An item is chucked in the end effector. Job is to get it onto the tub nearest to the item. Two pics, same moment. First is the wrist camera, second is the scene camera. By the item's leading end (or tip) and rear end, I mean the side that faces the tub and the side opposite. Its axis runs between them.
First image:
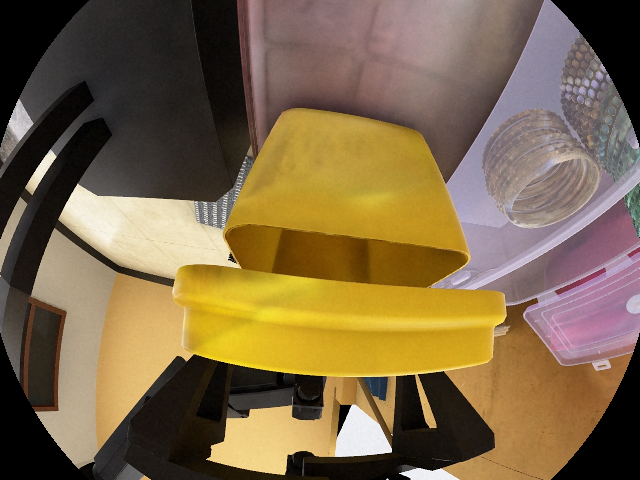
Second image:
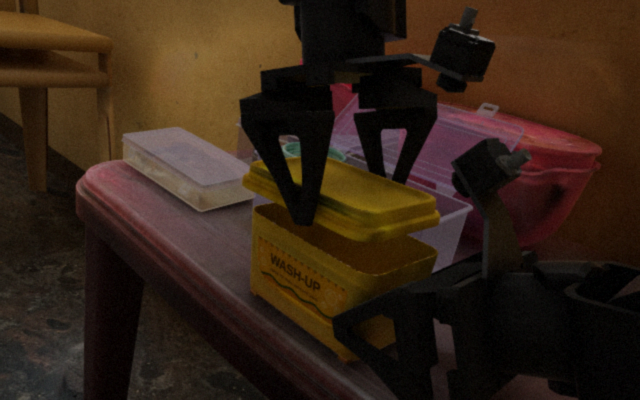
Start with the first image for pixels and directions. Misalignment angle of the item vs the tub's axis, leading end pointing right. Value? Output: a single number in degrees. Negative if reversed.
0
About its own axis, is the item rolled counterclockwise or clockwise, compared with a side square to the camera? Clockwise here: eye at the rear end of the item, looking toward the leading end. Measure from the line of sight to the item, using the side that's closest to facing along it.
Clockwise
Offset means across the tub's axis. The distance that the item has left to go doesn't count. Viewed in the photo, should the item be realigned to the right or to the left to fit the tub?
Right
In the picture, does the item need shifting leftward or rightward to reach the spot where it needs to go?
It needs shifting rightward.
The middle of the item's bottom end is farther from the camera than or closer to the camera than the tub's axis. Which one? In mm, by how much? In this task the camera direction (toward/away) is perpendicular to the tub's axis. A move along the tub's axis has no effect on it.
8.3 mm closer
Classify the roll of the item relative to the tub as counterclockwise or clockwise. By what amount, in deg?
1° clockwise
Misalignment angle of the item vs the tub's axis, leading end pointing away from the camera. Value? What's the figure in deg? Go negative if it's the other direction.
2
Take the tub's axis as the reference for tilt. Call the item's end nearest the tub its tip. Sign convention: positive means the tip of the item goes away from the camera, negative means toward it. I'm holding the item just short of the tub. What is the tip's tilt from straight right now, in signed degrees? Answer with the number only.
2
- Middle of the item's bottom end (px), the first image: (325, 328)
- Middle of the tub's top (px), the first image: (330, 294)
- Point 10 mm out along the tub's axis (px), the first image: (329, 313)
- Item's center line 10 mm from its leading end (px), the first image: (324, 349)
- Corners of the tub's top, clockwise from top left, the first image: (209, 215), (486, 251), (369, 317), (263, 306)
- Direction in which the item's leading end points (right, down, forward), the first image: [0.08, -0.86, 0.50]
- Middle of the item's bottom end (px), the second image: (336, 202)
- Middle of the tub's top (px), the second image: (342, 229)
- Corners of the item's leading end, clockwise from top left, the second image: (232, 182), (317, 172), (448, 223), (364, 247)
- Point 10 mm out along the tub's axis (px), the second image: (344, 216)
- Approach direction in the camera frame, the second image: [-0.15, 0.93, 0.33]
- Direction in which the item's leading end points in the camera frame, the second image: [-0.13, 0.94, 0.30]
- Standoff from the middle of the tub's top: 18.5 mm
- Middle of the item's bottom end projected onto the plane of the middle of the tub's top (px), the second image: (332, 225)
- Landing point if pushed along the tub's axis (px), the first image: (328, 289)
